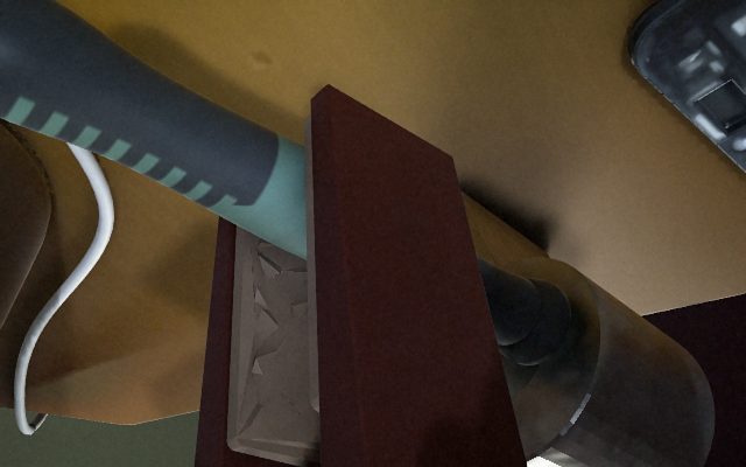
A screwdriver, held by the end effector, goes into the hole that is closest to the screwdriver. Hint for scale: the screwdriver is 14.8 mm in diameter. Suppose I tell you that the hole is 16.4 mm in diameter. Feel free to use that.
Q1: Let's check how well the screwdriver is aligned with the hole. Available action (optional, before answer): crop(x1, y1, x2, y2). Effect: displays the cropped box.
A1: crop(420, 200, 660, 440)
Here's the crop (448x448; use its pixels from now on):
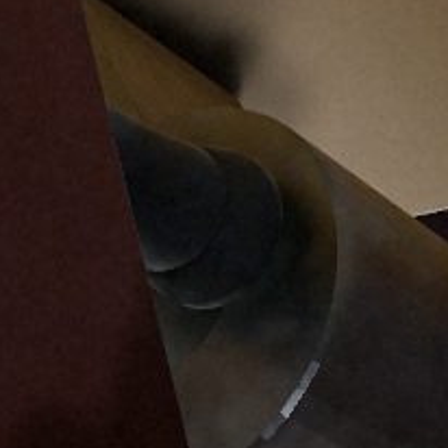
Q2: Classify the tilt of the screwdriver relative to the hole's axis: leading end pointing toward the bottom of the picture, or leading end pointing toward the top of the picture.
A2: up
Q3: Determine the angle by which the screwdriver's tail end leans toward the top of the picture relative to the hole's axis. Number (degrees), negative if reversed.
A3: -3.3
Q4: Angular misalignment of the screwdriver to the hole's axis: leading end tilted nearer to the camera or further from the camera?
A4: further
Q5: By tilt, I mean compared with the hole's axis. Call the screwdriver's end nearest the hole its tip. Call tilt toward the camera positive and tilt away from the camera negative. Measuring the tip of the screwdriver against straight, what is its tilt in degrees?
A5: -3.6°
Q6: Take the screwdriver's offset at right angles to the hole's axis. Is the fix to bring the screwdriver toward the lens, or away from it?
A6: Away from the lens, 4.1 mm.
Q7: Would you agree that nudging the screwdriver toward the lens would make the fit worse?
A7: Yes
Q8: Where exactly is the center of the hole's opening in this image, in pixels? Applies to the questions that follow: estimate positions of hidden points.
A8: (158, 290)
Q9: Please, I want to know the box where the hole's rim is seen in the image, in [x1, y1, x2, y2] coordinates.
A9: [94, 211, 229, 374]
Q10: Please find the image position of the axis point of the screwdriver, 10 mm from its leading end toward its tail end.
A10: (158, 201)
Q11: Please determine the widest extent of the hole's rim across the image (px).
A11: 172 px
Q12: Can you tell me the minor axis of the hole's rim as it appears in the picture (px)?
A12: 122 px
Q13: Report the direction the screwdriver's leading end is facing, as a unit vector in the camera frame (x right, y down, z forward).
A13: [0.74, 0.39, 0.55]
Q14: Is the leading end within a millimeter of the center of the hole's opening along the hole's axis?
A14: yes
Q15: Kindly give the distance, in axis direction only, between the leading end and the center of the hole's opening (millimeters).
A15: 0.0 mm
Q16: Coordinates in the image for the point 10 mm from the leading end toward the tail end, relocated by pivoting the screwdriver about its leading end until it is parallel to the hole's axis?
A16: (157, 193)
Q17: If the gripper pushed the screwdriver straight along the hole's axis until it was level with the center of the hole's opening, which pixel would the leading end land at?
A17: (227, 237)
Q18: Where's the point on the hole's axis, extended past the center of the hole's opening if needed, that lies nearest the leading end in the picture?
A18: (158, 290)
